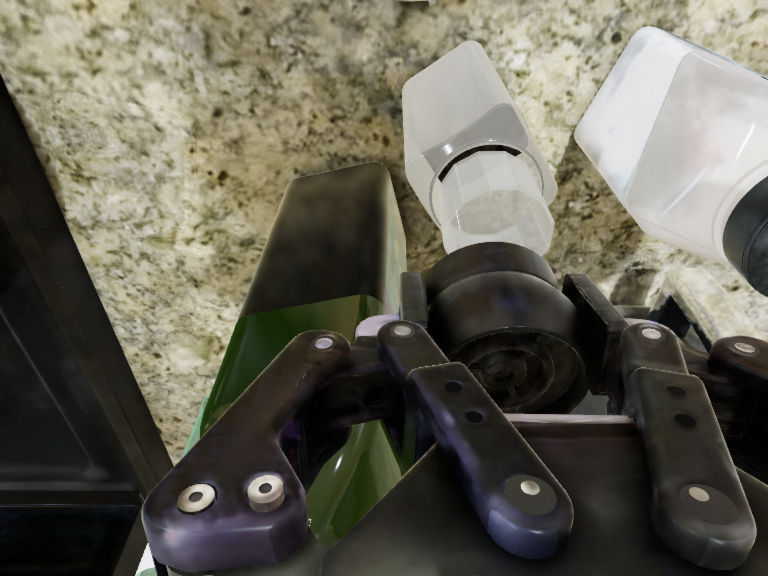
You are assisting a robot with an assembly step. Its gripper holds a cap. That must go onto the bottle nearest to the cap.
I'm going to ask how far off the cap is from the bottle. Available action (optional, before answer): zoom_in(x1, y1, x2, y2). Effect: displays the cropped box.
zoom_in(320, 130, 610, 420)
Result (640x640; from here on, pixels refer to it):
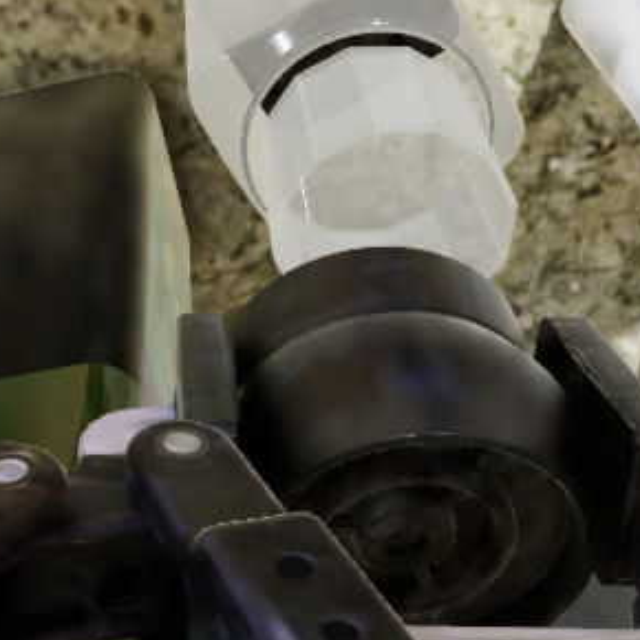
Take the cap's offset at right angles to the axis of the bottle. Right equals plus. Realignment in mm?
10 mm
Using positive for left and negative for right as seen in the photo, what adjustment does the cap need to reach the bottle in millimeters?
-10 mm
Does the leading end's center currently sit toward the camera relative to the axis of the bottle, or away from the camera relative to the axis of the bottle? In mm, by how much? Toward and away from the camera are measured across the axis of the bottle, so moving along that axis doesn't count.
away, 5 mm
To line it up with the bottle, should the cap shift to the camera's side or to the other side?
the camera's side
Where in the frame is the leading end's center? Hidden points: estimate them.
[365, 372]
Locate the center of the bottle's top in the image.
[393, 233]
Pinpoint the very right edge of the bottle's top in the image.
[516, 199]
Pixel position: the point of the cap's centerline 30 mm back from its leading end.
[399, 516]
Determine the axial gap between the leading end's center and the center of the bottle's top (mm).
29 mm
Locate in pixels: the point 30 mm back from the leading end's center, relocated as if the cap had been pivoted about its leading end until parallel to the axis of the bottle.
[397, 510]
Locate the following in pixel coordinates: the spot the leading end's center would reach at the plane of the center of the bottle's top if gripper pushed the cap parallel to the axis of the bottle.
[342, 270]
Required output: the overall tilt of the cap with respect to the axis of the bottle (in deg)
2 deg
